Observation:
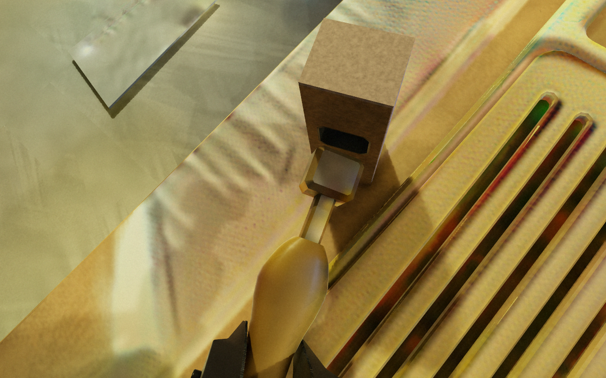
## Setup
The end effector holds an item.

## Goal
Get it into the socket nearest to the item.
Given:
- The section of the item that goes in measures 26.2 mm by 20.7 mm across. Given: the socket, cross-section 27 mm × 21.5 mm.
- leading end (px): (338, 156)
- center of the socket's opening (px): (343, 141)
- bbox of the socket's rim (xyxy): [318, 125, 369, 155]
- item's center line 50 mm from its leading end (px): (307, 248)
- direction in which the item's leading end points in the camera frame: [0.32, -0.92, 0.23]
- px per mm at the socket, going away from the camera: 0.7
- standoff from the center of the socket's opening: 11.0 mm
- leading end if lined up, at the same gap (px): (337, 159)
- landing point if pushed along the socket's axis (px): (344, 137)

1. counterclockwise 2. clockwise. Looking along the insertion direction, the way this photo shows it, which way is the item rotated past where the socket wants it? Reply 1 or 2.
2

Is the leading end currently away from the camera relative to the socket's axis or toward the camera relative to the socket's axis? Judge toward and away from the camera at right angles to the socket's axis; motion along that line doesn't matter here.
toward

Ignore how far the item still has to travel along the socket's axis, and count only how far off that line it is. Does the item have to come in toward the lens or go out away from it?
out

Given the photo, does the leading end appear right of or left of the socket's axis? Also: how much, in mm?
0.0 mm
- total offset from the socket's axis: 4.8 mm
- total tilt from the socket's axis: 1°
